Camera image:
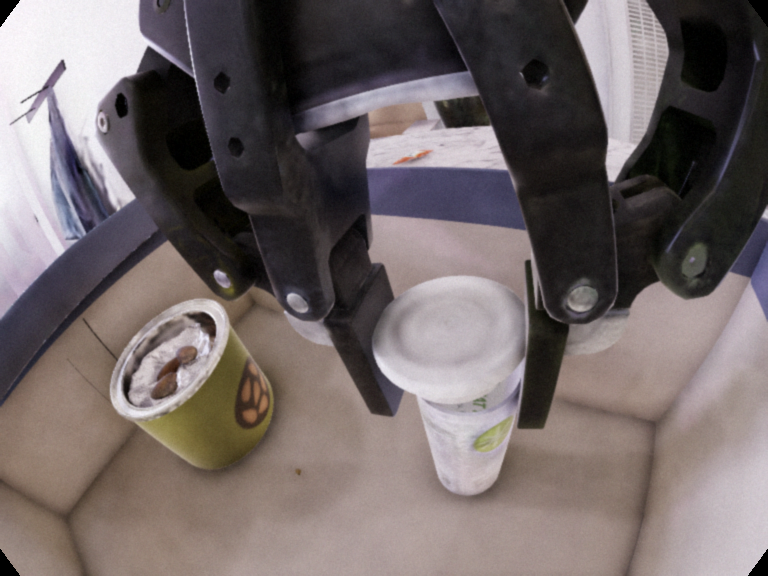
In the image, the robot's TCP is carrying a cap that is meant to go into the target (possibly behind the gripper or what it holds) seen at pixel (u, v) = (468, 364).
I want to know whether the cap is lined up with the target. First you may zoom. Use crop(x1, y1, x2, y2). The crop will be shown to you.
crop(300, 230, 550, 480)
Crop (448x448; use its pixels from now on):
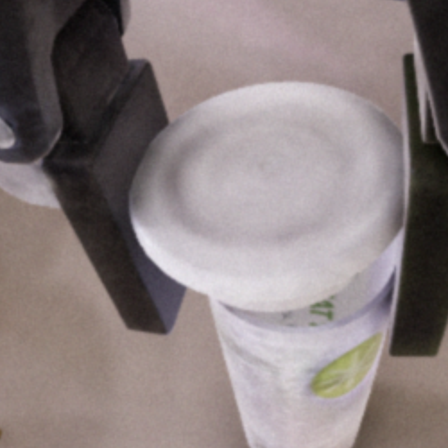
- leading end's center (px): [277, 224]
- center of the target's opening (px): [301, 240]
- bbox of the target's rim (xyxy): [206, 170, 398, 326]
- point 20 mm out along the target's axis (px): [296, 139]
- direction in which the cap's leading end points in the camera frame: [0.26, 0.79, 0.56]
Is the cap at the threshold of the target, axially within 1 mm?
no
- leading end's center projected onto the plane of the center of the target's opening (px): [280, 251]
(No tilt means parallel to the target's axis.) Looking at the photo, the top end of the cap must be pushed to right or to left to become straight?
right
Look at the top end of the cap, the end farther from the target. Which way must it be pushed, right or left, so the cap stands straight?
Right
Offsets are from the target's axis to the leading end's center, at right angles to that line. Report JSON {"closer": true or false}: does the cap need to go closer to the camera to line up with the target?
{"closer": false}
